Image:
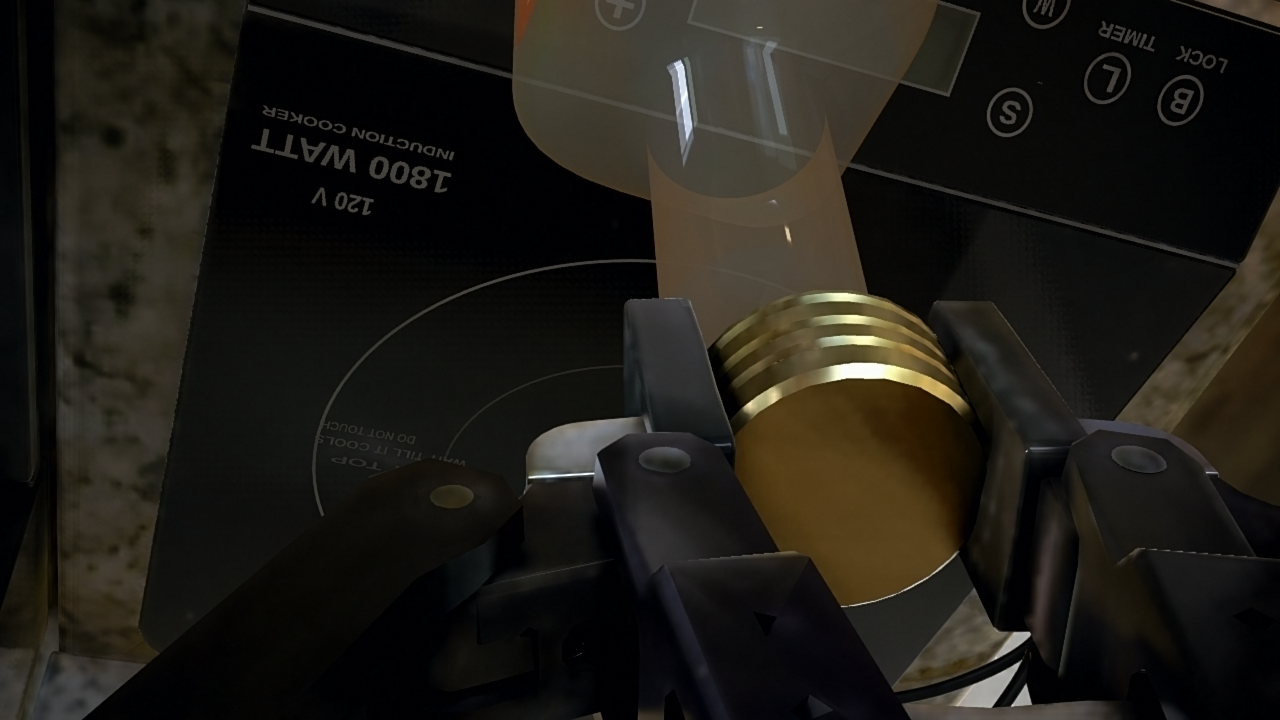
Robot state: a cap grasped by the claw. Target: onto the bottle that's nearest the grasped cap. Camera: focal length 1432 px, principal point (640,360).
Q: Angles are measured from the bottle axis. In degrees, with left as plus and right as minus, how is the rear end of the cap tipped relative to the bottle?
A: -4.0°

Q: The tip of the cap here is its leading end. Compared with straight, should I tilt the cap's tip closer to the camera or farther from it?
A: Closer to the camera.

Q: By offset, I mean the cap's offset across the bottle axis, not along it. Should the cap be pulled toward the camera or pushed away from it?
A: pulled

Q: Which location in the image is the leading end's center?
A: (818,410)

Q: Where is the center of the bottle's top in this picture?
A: (769,347)

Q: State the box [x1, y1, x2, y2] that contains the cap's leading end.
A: [682, 288, 954, 520]

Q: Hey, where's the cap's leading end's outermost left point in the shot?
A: (684,437)

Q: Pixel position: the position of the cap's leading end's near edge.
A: (797,292)

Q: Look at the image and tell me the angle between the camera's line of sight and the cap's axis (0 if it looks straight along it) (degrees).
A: 34.5°

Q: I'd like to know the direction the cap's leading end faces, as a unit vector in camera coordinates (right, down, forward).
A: [-0.07, -0.51, 0.86]

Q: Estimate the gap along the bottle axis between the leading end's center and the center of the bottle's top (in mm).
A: 9 mm

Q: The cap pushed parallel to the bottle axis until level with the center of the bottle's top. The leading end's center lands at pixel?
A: (808,353)

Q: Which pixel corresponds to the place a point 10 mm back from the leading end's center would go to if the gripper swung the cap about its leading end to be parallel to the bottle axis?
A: (831,477)
